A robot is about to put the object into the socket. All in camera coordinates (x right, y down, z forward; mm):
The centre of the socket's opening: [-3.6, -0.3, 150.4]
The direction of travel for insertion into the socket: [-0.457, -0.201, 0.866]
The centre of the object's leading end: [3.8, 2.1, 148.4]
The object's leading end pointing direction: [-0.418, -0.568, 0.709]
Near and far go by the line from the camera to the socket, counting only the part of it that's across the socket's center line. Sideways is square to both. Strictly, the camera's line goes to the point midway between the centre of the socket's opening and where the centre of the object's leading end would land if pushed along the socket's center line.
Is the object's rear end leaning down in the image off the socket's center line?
Yes
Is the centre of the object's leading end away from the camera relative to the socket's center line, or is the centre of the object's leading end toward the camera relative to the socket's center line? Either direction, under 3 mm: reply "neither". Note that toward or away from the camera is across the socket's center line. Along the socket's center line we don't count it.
Away
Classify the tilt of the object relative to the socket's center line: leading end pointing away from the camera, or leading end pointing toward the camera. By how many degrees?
Toward, 11.0°
